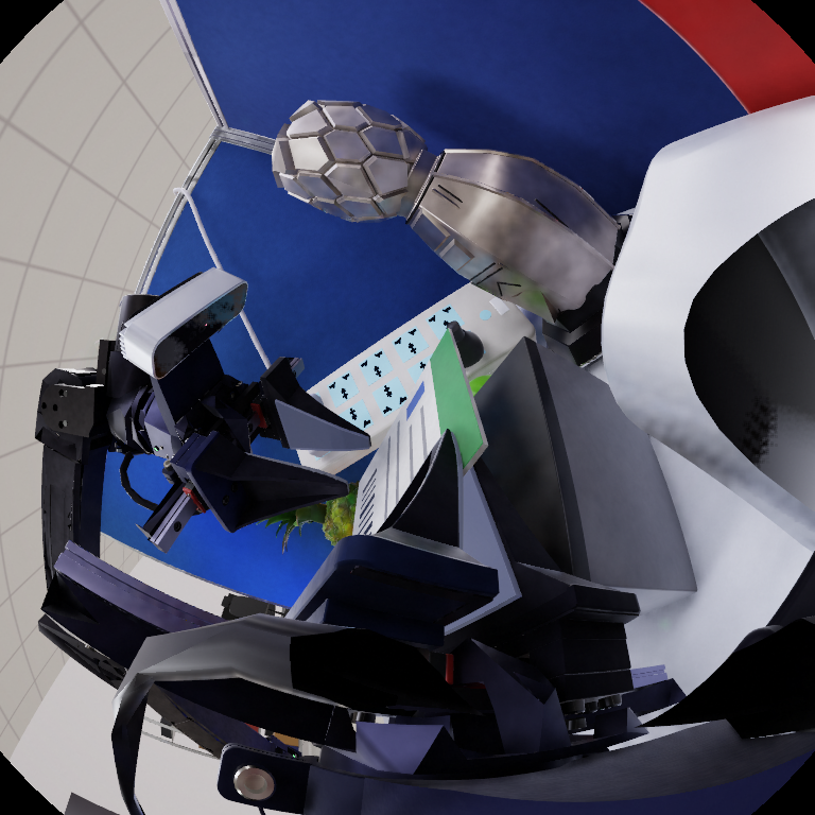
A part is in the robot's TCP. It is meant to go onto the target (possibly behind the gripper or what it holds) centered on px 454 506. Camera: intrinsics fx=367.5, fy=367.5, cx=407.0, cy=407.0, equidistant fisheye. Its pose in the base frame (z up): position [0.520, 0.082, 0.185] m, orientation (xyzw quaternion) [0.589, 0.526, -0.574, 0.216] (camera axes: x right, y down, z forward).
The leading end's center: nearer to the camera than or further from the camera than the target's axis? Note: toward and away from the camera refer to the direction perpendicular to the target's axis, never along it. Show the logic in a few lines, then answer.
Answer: Leading end at (400,472), target at (454,506)
Gap along the axis ≈ 37.7 mm
Pushed straight on, it lands at (467,493)
Its miss has a component of 9.2 px nearer to the camera
Scale that way ≈ 0.86 px/mm
Offset = 9.2 / 0.86 = 10.7 mm
So: nearer
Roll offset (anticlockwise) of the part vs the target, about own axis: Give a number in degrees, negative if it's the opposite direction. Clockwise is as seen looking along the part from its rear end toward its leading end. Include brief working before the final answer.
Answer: Across its leading end, its midline runs from (355,540) to (465,370)
Matched to the target, that would run from (358,519) to (469,392)
So it's rolled about 14° anticlockwise
So: 14
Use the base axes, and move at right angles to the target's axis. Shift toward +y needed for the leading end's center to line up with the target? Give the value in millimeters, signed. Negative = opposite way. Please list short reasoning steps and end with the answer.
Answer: Move toward the bottom of the picture ≈ 8.5 mm, along [0.96, -0.27, 0.00]
Move further from the camera ≈ 10.7 mm, along [-0.27, -0.96, 0.00]
y: 8.5 × -0.27 + 10.7 × -0.96 = -12.6 mm
So: -12.6
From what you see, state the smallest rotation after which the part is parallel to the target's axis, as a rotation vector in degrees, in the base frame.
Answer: [0, 1, 0]
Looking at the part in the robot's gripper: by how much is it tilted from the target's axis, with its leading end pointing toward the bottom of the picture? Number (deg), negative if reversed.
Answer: 1
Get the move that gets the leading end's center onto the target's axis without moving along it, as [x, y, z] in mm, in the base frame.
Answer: [5.2, -12.6, 0.0]
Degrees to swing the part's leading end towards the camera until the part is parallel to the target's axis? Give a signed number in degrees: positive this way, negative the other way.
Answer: 0
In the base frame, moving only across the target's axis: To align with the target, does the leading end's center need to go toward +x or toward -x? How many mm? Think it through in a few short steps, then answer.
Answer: Move toward the bottom of the picture ≈ 8.5 mm, along [0.96, -0.27, 0.00]
Move further from the camera ≈ 10.7 mm, along [-0.27, -0.96, 0.00]
x: 8.5 × 0.96 + 10.7 × -0.27 = 5.3 mm
So: 5.3 mm +x
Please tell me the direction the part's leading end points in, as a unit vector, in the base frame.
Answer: [0.02, -0.01, -1.00]
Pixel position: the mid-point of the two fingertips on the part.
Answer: (449,443)
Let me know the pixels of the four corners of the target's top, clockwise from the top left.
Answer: (523,333), (576,582), (388,642), (405,474)
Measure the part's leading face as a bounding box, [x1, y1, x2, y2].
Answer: [347, 329, 489, 613]
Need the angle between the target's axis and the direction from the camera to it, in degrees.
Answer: 64
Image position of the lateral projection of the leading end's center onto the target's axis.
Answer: (389,487)
